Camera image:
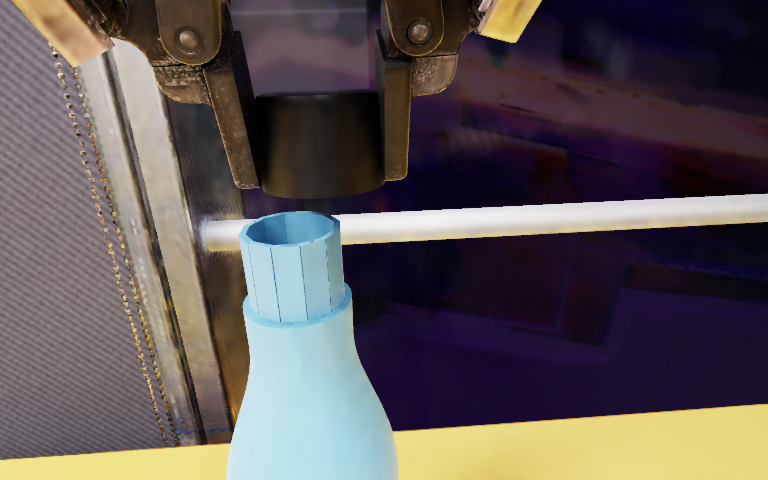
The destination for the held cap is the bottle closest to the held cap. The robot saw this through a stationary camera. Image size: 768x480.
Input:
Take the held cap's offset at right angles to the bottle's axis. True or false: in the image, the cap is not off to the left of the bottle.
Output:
True
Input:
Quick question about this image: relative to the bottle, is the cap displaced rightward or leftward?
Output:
It's displaced rightward.
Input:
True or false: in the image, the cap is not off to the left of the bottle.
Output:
True
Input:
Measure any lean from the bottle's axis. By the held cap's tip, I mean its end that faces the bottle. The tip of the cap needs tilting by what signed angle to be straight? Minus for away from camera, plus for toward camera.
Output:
-4°
